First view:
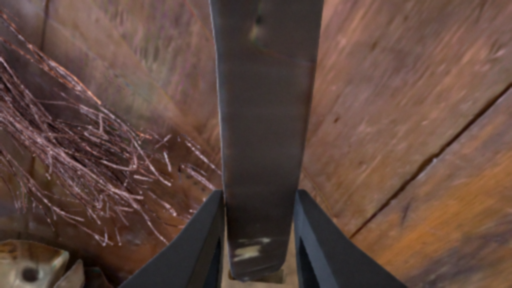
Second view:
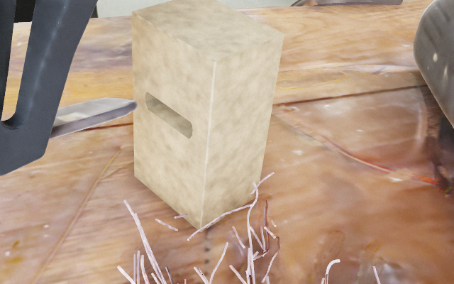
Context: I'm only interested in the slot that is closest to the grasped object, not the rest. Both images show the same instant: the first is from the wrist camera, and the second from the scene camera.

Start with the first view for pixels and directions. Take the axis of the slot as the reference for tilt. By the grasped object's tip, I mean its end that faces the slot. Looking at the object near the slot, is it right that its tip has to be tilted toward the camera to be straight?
Yes
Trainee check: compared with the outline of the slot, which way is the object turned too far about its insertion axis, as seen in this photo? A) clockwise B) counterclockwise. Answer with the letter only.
B
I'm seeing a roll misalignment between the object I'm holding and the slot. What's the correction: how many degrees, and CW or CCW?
21° CW
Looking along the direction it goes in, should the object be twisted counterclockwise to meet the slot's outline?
No.
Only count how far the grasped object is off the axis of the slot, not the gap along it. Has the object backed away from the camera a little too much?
No
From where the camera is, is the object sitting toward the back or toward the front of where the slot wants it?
front
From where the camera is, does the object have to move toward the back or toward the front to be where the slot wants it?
back
